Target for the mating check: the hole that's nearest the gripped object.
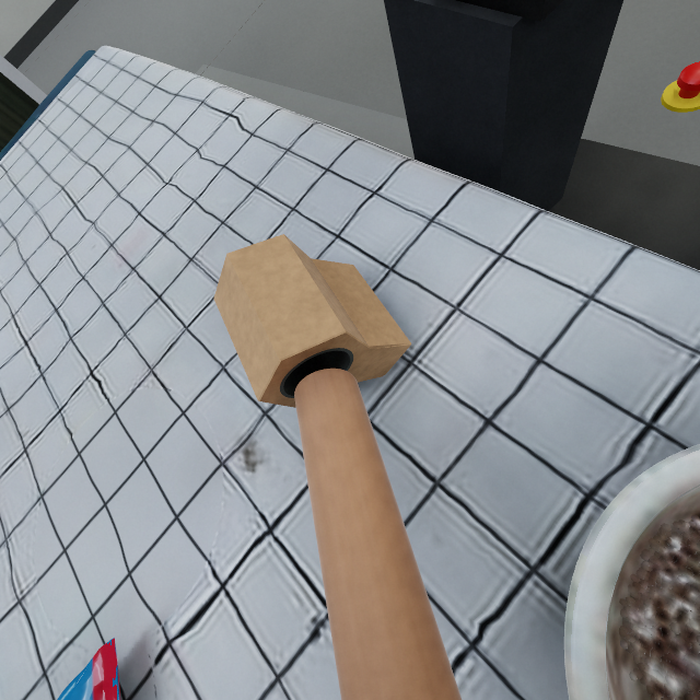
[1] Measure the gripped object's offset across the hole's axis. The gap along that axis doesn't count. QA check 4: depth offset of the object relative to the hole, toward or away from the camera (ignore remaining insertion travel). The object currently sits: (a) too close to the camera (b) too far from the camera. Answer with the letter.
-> a
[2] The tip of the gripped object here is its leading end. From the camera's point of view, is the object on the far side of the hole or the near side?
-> The near side
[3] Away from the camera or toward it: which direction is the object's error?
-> Toward the camera.
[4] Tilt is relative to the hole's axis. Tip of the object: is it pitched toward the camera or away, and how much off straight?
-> Away, 16.9°
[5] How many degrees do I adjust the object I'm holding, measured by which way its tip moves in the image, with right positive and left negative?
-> -11.7°
